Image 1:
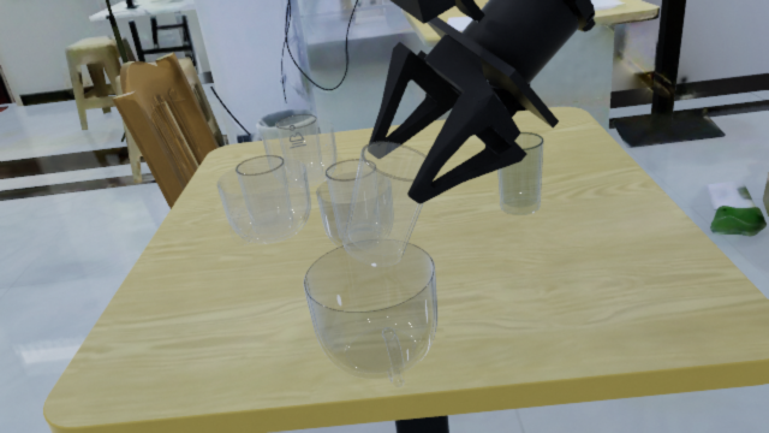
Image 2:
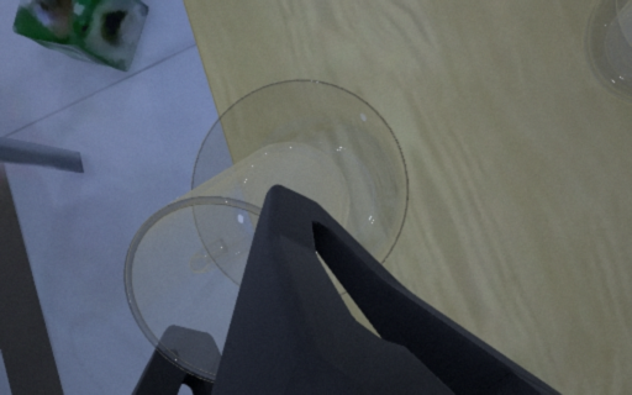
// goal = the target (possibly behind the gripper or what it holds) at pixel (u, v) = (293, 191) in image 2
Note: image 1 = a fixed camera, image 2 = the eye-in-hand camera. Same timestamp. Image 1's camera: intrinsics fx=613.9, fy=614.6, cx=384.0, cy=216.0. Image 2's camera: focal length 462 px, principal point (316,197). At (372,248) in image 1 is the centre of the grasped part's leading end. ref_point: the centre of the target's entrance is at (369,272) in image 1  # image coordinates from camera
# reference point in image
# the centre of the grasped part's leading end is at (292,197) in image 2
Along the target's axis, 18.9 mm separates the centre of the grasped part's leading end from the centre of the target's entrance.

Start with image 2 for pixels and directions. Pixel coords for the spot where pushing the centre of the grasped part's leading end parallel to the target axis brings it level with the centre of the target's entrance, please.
(304,199)
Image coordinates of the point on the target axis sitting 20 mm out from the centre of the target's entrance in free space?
(280,188)
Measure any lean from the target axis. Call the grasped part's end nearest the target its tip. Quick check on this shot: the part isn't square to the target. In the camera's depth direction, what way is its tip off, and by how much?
Away from the camera, 6°
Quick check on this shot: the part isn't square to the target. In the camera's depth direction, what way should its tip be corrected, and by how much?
Toward the camera, 6°
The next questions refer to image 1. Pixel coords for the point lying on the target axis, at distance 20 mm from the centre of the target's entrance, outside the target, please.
(365,250)
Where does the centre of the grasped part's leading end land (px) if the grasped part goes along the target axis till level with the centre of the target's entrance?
(375,269)
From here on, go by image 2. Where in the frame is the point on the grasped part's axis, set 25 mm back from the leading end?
(276,220)
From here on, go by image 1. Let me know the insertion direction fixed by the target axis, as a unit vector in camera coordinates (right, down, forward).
[0.11, 0.88, 0.46]
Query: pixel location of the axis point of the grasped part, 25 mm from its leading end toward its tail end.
(380,221)
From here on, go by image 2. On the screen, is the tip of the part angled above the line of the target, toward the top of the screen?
Yes
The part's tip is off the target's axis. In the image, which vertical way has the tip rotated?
Up
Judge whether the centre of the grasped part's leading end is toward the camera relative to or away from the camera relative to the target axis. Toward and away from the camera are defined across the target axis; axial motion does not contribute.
toward
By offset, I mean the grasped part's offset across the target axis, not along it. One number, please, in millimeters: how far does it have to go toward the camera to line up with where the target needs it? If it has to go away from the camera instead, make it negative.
-5.2 mm
